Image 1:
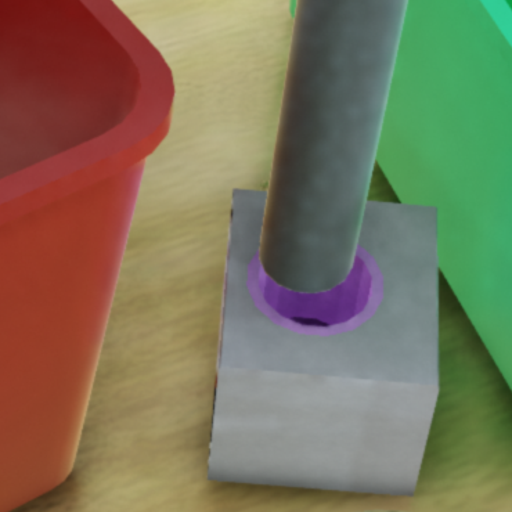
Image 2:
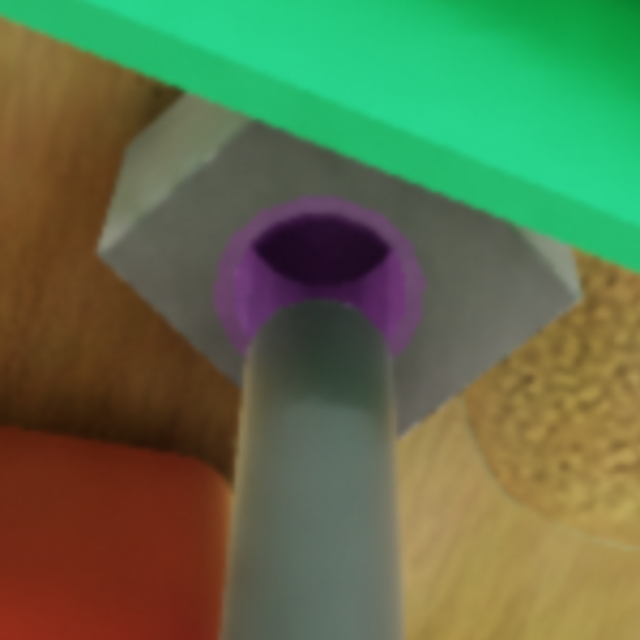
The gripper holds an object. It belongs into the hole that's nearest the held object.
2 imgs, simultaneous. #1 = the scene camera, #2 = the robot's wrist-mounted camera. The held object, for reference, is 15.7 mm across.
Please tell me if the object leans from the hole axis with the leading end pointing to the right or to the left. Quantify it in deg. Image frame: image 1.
1° left
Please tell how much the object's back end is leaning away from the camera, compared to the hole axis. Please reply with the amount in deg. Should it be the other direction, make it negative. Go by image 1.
1
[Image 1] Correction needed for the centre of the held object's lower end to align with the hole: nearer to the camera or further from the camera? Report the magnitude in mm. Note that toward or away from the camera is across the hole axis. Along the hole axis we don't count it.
3.1 mm further
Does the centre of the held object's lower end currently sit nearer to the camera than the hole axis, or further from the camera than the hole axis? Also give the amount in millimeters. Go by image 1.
3.1 mm nearer
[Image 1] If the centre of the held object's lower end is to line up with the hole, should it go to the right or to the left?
right
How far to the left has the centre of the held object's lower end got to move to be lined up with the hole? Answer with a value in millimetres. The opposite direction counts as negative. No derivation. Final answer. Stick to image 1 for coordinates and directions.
-2.3
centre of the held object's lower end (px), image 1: (304, 262)
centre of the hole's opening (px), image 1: (315, 281)
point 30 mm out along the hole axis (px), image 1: (334, 161)
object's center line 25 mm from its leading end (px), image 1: (323, 158)
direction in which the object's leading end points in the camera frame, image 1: [-0.10, 0.65, 0.75]
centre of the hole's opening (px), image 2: (319, 293)
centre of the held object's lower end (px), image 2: (318, 358)
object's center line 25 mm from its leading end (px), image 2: (316, 473)
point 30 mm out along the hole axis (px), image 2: (313, 428)
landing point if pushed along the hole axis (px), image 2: (320, 324)
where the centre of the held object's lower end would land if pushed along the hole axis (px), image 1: (300, 293)
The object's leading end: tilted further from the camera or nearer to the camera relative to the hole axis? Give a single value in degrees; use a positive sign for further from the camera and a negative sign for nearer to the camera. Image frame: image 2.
1
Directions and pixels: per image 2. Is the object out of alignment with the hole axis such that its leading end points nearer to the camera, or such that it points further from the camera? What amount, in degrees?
1° further
